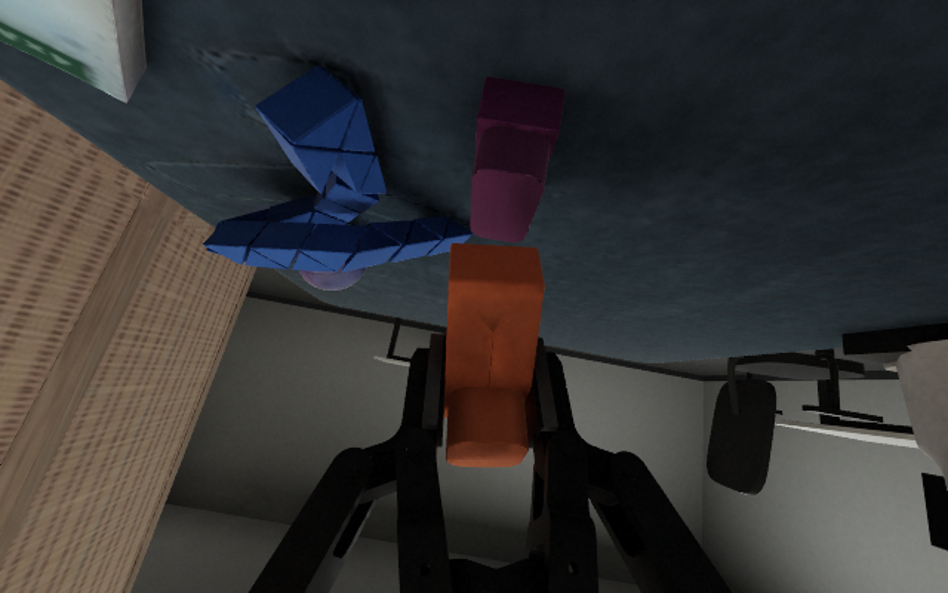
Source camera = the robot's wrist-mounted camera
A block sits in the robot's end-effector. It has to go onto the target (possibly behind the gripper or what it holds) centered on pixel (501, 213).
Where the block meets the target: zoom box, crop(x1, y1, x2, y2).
crop(290, 130, 750, 590)
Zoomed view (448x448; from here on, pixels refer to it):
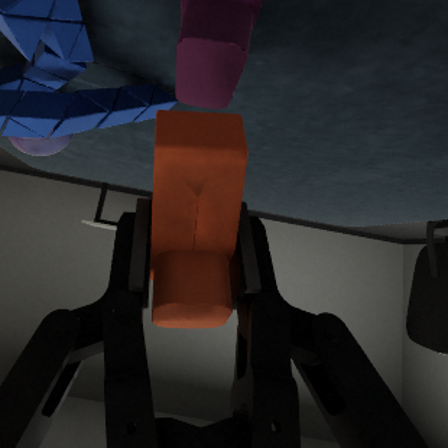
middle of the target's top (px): x=206, y=80
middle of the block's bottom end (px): x=191, y=167
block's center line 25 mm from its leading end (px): x=192, y=217
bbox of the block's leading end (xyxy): [153, 108, 242, 209]
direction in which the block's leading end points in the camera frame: [0.00, -0.76, 0.65]
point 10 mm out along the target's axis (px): x=202, y=100
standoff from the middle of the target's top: 41.0 mm
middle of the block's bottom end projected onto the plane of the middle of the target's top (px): x=205, y=82

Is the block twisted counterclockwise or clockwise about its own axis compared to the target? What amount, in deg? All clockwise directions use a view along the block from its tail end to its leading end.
0 deg

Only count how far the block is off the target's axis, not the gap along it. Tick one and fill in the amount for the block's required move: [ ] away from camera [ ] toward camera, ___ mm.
Toward camera, 2.0 mm

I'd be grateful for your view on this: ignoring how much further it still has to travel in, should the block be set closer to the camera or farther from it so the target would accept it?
closer

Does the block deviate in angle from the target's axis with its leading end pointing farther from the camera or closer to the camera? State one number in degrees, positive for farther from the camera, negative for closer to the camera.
26

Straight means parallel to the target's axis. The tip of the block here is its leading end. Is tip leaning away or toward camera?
away

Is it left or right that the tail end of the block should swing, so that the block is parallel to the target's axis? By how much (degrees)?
9 deg left

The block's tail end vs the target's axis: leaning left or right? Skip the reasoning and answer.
right

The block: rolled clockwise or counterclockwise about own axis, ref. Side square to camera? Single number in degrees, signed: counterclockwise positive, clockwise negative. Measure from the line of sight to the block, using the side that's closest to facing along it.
-7
